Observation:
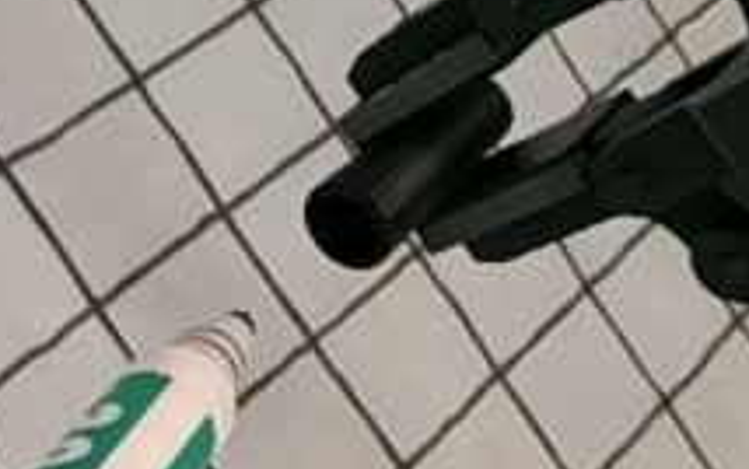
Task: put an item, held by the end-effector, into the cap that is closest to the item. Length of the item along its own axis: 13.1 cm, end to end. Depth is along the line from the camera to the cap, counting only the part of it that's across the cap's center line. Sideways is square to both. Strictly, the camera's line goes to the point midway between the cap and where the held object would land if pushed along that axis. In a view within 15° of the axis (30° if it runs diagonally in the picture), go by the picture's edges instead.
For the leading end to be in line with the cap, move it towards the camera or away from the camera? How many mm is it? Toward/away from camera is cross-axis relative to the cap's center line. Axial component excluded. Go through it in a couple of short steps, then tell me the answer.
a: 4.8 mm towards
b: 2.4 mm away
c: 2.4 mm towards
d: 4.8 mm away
Leading end at (246, 316), cap at (344, 228)
Gap along the axis ≈ 31.6 mm
Pushed straight in, it lands at (360, 213)
Its miss has a component of 21.3 px towards the camera
Scale that way ≈ 4.47 px/mm
Offset = 21.3 / 4.47 = 4.8 mm
Answer: d
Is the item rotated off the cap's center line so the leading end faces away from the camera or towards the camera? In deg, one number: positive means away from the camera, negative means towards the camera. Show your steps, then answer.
If it were straight, the item would be seen about 50° from end-on
It's seen about 27° from end-on
Its rear end leans 50 - 27 = 23° towards the camera, so its leading end points away from the camera
Answer: 23
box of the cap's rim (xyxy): [310, 193, 379, 263]
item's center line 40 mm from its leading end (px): (157, 427)
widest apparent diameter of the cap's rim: 81 px
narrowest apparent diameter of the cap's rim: 57 px
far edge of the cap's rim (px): (324, 247)
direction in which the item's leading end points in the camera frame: [0.39, -0.32, 0.86]
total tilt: 23°
